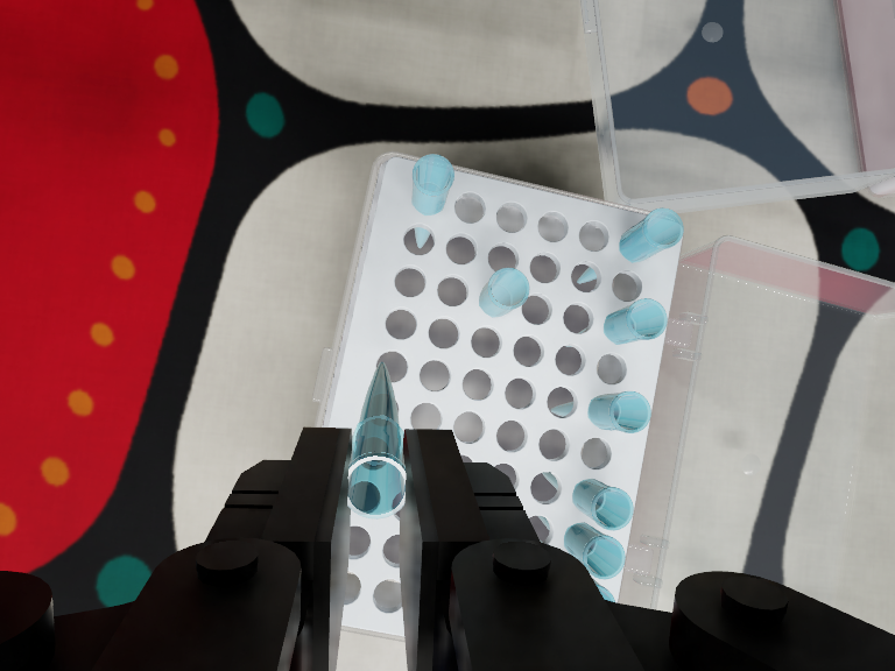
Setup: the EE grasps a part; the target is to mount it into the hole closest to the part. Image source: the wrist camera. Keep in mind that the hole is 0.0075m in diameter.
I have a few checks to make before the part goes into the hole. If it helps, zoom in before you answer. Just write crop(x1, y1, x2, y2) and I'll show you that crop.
crop(330, 300, 450, 420)
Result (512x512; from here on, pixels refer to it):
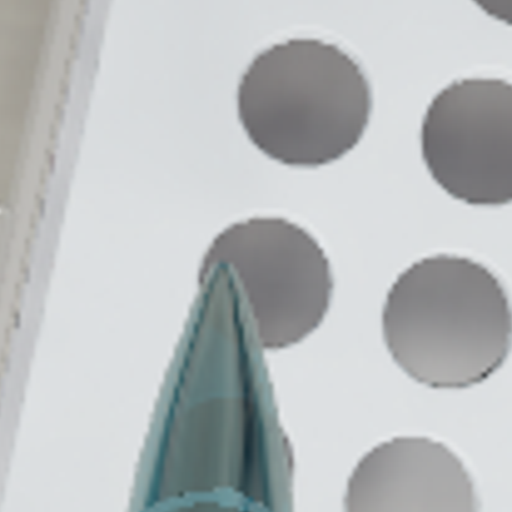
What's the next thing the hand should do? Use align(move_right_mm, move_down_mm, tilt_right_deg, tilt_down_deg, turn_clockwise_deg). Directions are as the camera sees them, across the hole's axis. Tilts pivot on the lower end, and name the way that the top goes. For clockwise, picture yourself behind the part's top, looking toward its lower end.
align(2.5, 0.1, 1, -16, 0)
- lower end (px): (222, 274)
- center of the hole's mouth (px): (266, 280)
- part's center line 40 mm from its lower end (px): (212, 498)
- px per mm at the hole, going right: 17.9
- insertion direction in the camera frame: [-0.09, 0.08, 0.99]
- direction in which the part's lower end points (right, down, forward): [-0.08, -0.19, 0.98]
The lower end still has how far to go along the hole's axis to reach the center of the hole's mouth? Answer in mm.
Can't tell exactly when looking along the axis: probably 0 to 18 mm. A side view would help.
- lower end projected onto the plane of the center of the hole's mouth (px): (222, 278)
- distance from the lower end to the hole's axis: 2 mm
